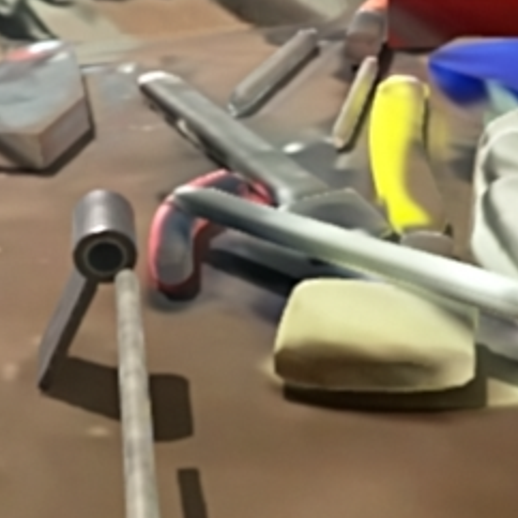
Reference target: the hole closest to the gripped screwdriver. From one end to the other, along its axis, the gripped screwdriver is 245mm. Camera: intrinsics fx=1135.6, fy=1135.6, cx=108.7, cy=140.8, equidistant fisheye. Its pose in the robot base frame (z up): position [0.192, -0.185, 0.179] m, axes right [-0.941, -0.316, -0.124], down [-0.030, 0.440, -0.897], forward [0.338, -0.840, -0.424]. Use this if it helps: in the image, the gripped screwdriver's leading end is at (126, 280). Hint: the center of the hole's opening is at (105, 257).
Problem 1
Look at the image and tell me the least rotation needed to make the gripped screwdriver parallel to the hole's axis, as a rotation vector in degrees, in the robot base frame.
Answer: [-7, -2, 0]
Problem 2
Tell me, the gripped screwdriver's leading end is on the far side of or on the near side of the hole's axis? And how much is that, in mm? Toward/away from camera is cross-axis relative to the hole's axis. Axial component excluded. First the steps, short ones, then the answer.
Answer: Leading end at (126, 280), hole at (105, 257)
Gap along the axis ≈ 13.9 mm
Pushed straight in, it lands at (124, 249)
Its miss has a component of 6.4 px to the near side
Scale that way ≈ 3.58 px/mm
Offset = 6.4 / 3.58 = 1.8 mm
=> Near side, 1.8 mm
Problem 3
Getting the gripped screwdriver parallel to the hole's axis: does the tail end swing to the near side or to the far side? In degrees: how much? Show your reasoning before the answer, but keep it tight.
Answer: If it were straight, the gripped screwdriver would be seen about 32° from end-on
It's seen about 25° from end-on
Its tail end leans 32 - 25 = 7° to the near side, so its leading end points to the far side
=> Far side, 7°
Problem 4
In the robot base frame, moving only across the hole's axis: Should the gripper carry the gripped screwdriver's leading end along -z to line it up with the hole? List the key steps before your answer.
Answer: Move right ≈ -4.7 mm, along [-0.94, -0.34, -0.07]
Move to the far side ≈ 1.8 mm, along [0.07, 0.02, -1.00]
z: -4.7 × -0.07 + 1.8 × -1.0 = -1.5 mm
=> Yes
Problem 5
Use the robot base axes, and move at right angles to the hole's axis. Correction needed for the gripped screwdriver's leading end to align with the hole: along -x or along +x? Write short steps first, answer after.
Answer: Move right ≈ -4.7 mm, along [-0.94, -0.34, -0.07]
Move to the far side ≈ 1.8 mm, along [0.07, 0.02, -1.00]
x: -4.7 × -0.94 + 1.8 × 0.07 = 4.5 mm
=> +x
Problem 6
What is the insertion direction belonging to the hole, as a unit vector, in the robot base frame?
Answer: [0.34, -0.94, 0.00]
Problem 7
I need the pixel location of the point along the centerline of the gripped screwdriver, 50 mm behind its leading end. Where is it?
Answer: (134, 391)
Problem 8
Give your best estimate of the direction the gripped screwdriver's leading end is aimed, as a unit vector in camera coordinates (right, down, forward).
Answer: [-0.01, -0.31, 0.95]
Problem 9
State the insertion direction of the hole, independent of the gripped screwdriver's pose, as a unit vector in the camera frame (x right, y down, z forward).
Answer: [-0.03, -0.42, 0.91]
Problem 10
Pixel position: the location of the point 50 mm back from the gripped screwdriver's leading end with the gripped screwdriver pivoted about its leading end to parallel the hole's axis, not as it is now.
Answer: (136, 418)
